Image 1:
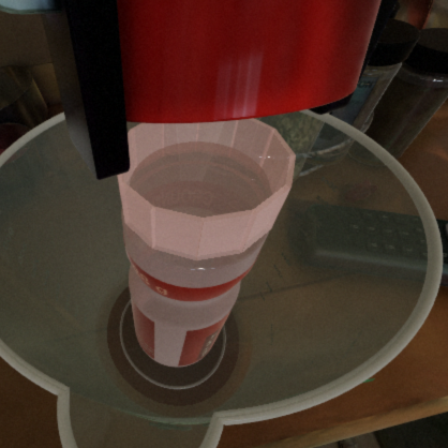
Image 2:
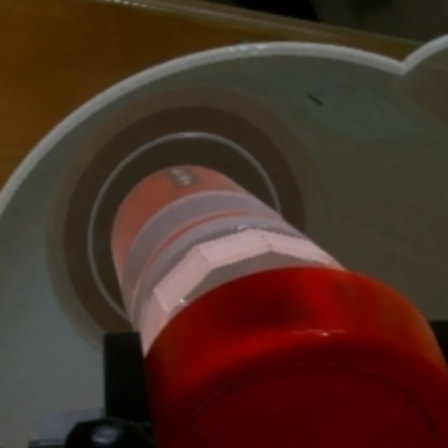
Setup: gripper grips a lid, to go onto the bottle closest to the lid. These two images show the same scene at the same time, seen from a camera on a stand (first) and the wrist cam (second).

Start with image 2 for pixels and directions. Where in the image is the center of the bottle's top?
x=267, y=362

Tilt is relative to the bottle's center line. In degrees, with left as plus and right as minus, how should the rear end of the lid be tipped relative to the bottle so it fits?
-4.0°

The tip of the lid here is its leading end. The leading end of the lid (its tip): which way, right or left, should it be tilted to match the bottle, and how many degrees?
Left, 4.0°

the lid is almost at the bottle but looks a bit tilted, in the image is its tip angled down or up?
its tip is angled up.

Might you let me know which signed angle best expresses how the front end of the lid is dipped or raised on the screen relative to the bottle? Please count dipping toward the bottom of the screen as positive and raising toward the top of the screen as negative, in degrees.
-18.3°

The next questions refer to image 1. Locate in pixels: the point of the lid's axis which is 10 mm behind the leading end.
x=213, y=39

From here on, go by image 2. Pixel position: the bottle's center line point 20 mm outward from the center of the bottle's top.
x=294, y=399

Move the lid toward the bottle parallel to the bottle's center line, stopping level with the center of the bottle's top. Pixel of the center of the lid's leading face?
x=265, y=362

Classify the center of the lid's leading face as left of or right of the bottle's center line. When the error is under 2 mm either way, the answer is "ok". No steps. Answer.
ok

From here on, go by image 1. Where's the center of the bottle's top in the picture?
x=201, y=154

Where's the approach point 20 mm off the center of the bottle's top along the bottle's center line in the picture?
x=212, y=74

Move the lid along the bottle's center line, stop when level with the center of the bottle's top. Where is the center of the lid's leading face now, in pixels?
x=203, y=153

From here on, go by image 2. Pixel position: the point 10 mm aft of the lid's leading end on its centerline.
x=294, y=427

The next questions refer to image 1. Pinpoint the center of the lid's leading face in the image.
x=211, y=94

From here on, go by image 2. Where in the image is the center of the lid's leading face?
x=285, y=390
